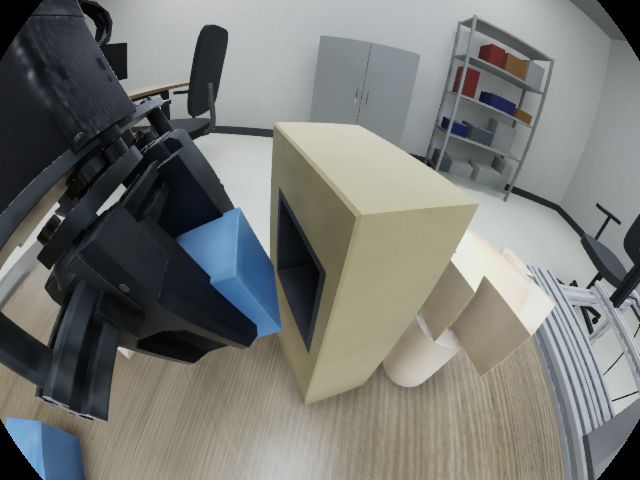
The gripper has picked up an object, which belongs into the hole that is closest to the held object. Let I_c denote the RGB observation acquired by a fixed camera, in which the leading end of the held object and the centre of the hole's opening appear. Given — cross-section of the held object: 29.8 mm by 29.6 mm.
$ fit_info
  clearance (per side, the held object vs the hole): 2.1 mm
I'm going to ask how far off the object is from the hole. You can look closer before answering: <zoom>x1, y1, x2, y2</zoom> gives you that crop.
<zoom>130, 110, 430, 410</zoom>
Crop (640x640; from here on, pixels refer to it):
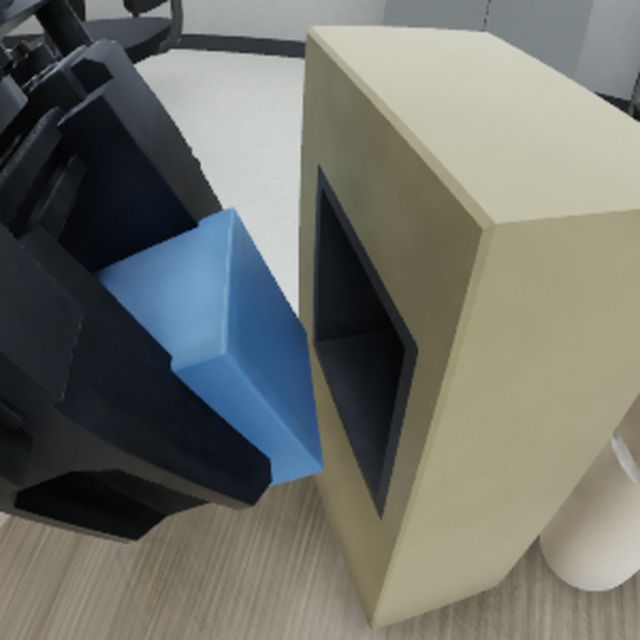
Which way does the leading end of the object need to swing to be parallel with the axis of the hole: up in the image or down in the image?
down
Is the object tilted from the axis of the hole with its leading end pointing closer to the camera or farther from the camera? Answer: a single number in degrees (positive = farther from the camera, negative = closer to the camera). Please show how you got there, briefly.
If it were straight, the object would be seen about 83° from end-on
It's seen about 106° from end-on
Its tail end leans 106 - 83 = 23° farther from the camera, so its leading end points closer to the camera
=> -23
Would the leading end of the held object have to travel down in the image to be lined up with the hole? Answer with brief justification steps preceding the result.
Leading end at (276, 338), hole at (347, 345)
Gap along the axis ≈ 9.7 mm
Pushed straight in, it lands at (340, 327)
Its miss has a component of 19.2 px up in the image
Scale that way ≈ 6.77 px/mm
Offset = 19.2 / 6.77 = 2.8 mm
=> yes
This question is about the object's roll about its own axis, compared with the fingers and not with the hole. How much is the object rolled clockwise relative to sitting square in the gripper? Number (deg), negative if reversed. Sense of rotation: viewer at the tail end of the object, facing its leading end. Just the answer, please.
-1
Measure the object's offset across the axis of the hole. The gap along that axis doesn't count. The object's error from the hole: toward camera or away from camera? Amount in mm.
Away from camera, 2.3 mm.
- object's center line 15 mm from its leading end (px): (189, 368)
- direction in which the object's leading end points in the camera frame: [0.94, -0.33, -0.02]
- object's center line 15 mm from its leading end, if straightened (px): (175, 354)
